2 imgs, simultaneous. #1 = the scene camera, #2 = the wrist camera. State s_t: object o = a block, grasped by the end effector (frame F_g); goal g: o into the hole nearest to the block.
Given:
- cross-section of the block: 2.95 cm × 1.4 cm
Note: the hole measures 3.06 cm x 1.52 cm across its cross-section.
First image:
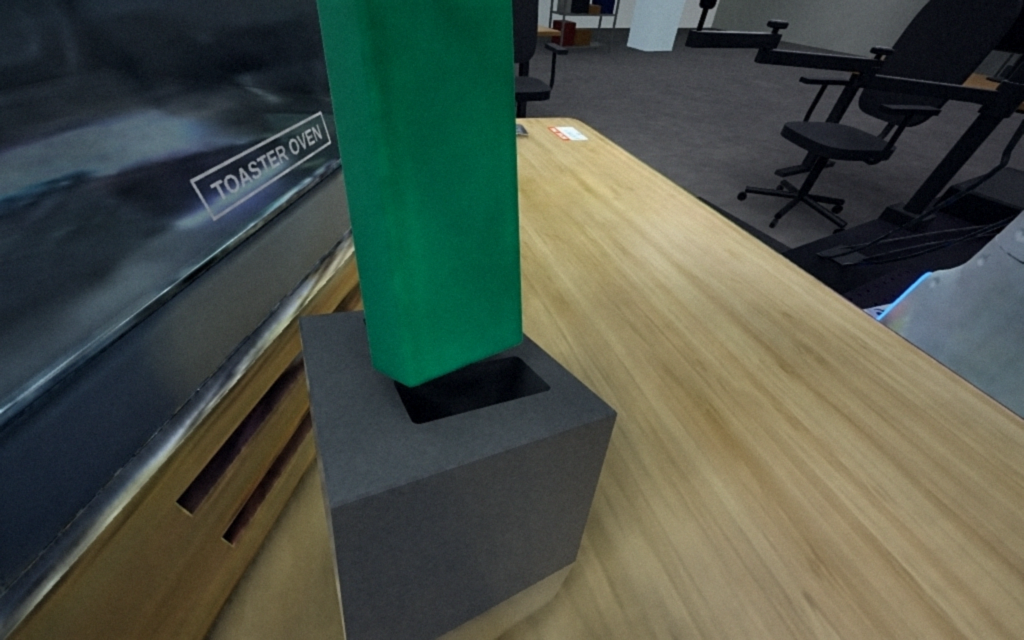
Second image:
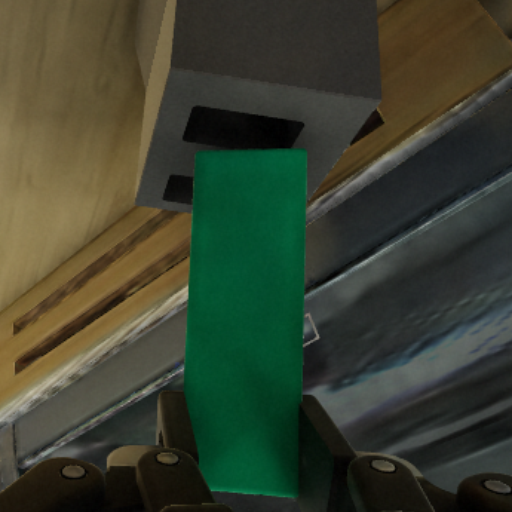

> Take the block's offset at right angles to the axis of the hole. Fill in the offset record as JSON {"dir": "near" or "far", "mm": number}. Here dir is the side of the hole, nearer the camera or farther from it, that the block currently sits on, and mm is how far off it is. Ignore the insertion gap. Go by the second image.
{"dir": "far", "mm": 4}
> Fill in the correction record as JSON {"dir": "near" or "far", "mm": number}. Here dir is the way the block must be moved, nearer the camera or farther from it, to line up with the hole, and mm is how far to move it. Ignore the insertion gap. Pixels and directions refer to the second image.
{"dir": "near", "mm": 4}
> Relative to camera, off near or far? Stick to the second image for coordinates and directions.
Far
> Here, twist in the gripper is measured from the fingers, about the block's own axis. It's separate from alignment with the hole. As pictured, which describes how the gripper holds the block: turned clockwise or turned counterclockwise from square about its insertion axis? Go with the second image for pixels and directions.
It's held turned counterclockwise from square.
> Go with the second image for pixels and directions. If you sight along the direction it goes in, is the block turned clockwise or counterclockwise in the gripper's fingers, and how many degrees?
Counterclockwise, 11 degrees
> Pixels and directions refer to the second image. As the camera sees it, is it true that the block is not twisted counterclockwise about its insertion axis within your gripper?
No
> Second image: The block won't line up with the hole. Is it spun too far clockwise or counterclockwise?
It's spun 16° too far counterclockwise.
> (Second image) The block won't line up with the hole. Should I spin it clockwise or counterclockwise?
Spin it 16° clockwise.
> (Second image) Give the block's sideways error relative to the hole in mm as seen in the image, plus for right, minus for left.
+2 mm
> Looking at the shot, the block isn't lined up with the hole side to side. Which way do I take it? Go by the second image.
Left
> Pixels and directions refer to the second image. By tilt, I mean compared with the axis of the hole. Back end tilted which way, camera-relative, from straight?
Away from the camera.
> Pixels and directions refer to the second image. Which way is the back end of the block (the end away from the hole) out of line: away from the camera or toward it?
Away from the camera
